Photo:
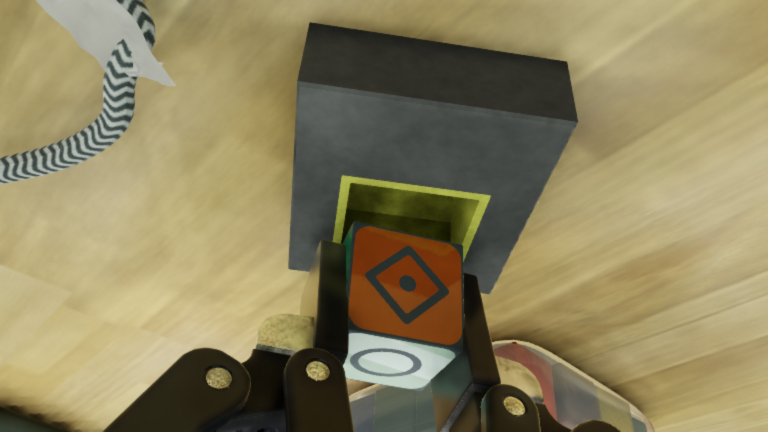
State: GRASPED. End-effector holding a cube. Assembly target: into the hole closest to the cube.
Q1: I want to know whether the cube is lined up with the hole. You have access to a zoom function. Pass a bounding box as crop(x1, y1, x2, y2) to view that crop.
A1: crop(260, 80, 560, 380)
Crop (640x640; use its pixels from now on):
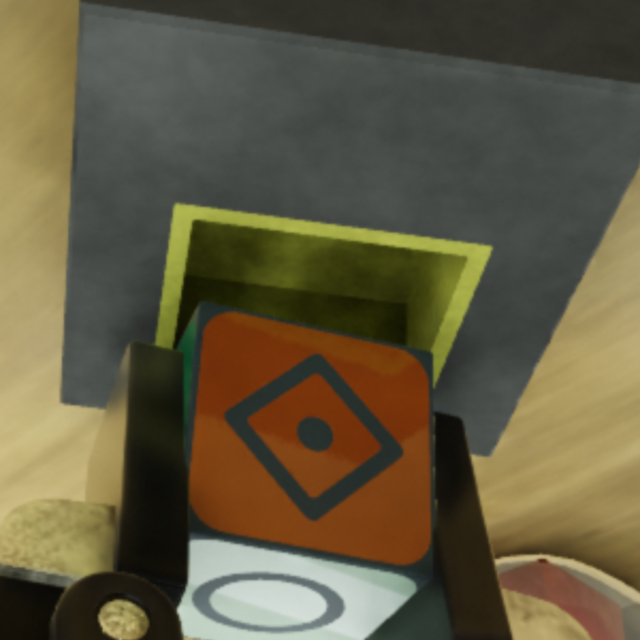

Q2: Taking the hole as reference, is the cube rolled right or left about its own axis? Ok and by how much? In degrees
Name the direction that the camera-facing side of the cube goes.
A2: right, 10°

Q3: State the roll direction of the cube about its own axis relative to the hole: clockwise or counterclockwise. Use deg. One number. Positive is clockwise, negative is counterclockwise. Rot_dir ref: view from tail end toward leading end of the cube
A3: 10

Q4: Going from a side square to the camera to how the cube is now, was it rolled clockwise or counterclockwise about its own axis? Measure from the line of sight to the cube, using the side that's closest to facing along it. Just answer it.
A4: clockwise

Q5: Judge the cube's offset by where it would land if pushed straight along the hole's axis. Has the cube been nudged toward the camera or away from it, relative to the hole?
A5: Away from it

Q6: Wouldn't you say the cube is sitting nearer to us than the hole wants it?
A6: No

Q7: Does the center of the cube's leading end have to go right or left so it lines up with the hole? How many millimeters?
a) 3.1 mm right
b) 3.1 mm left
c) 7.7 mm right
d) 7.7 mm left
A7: a

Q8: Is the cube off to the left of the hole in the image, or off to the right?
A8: It's off to the left.

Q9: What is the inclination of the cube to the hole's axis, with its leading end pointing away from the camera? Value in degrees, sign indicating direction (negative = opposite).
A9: -3

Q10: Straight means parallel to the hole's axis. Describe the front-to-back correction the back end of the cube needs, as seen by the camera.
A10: Leaning toward the camera

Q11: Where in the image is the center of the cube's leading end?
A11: (280, 384)

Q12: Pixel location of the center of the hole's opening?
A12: (308, 320)

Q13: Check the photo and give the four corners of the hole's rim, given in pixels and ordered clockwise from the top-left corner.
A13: (192, 219), (468, 256), (407, 408), (168, 377)

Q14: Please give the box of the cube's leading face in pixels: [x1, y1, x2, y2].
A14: [141, 298, 434, 457]

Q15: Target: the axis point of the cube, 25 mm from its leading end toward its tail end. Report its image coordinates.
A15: (270, 569)

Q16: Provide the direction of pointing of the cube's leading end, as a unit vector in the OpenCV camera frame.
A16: [0.05, -0.82, 0.57]

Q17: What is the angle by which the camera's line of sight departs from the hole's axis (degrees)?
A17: 53°

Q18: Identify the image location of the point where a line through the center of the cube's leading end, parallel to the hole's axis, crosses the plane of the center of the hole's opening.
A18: (282, 359)

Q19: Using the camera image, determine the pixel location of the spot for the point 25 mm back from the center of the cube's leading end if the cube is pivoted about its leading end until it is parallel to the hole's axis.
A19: (270, 563)
